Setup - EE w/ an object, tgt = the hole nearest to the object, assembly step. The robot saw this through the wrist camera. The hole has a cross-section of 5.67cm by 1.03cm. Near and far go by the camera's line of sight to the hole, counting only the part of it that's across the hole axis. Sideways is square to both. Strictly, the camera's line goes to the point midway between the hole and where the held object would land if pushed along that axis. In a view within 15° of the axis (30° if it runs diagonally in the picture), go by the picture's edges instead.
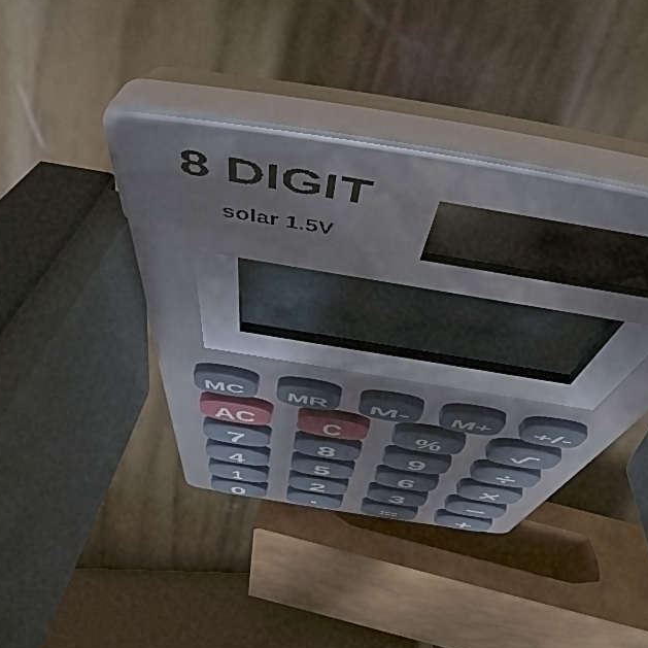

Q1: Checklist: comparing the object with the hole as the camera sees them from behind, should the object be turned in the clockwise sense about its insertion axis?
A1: Yes
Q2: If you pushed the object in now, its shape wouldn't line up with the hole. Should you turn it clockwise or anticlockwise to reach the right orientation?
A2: Turn it clockwise.
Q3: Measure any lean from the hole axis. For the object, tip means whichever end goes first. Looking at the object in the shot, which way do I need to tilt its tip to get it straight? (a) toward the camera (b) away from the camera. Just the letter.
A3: a
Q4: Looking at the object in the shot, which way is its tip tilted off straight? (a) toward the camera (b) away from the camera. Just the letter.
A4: b
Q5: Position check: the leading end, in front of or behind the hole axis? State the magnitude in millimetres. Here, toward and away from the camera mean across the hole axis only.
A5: 17 mm in front
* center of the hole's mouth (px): [463, 528]
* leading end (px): [348, 494]
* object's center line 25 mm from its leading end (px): [368, 441]
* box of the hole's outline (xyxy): [329, 474, 599, 582]
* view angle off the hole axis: 25°
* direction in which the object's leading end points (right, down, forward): [-0.13, 0.63, 0.76]
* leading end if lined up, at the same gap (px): [496, 480]
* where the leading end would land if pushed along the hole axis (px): [332, 542]
